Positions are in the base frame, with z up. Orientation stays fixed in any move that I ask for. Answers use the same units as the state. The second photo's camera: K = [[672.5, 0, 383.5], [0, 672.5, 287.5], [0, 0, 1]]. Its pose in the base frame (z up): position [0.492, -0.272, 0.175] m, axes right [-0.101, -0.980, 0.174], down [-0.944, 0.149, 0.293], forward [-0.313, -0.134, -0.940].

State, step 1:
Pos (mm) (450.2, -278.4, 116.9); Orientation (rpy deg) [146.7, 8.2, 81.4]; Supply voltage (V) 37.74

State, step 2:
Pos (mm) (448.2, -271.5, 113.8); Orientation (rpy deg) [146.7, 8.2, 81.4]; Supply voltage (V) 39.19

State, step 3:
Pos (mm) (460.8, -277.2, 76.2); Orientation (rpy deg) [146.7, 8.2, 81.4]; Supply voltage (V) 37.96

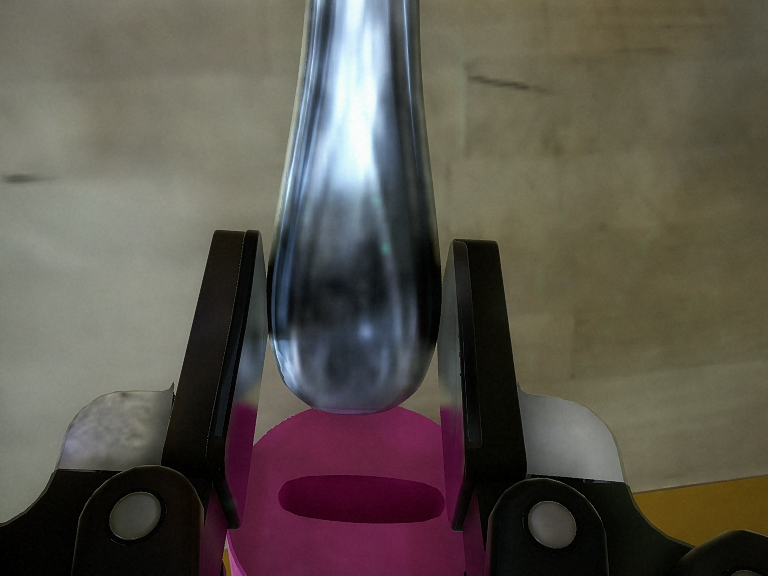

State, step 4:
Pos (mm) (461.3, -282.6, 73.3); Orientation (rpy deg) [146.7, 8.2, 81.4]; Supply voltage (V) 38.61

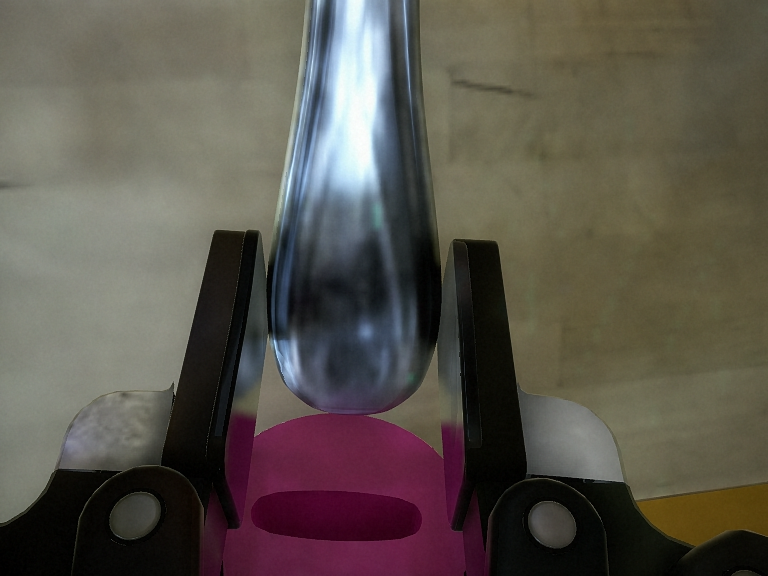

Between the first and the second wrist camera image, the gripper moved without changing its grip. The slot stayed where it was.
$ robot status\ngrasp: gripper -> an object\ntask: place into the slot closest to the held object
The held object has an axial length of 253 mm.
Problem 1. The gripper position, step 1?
(450.2, -278.4, 116.9)
